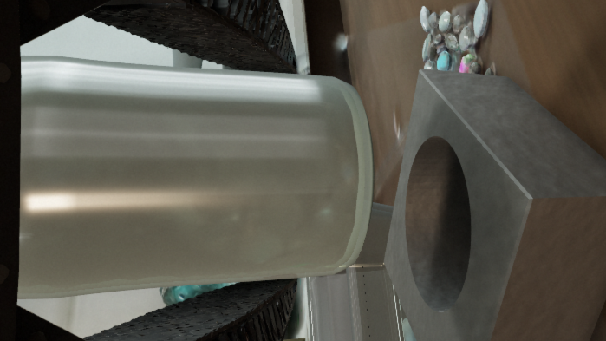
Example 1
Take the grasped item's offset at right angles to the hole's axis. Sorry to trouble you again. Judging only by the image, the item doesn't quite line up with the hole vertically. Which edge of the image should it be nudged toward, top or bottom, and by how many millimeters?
Bottom, 18.2 mm
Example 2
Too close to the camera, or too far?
Too close.
